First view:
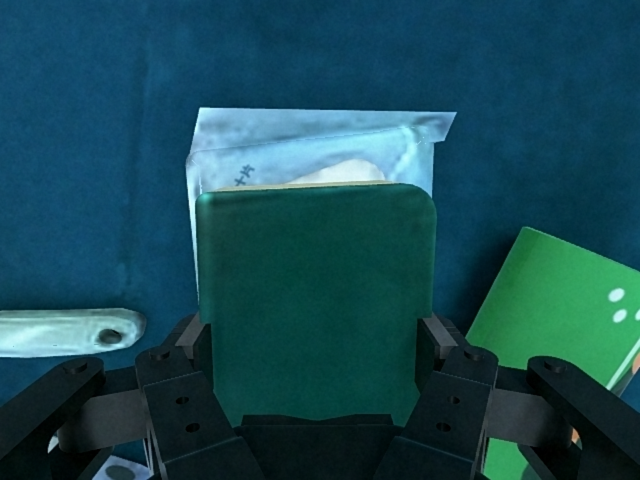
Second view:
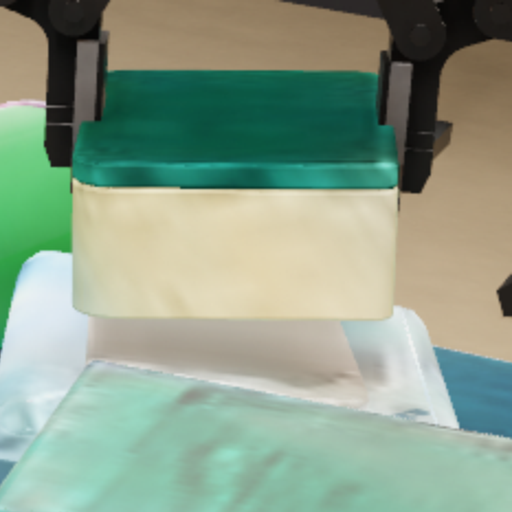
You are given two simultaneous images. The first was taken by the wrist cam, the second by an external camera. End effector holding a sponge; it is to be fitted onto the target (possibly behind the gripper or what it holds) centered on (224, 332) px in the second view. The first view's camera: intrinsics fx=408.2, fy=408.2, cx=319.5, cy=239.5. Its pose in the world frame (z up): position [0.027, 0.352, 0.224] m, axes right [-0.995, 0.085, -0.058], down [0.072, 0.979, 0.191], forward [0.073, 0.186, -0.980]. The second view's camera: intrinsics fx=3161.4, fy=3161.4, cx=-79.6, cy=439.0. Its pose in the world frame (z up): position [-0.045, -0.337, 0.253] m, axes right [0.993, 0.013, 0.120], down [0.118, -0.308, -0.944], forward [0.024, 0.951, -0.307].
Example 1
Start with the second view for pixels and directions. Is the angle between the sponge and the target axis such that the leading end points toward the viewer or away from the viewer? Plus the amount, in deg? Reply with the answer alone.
Away, 1 degree
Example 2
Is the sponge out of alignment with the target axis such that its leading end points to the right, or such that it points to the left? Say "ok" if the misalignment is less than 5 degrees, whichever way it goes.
Right
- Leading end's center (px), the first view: (311,312)
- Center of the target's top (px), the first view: (314,297)
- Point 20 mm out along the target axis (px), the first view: (310,313)
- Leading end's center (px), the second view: (234,261)
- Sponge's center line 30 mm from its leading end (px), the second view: (237,141)
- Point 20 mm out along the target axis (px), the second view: (236,254)
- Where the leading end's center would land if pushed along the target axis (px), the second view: (223,332)
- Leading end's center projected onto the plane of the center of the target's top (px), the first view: (314,297)
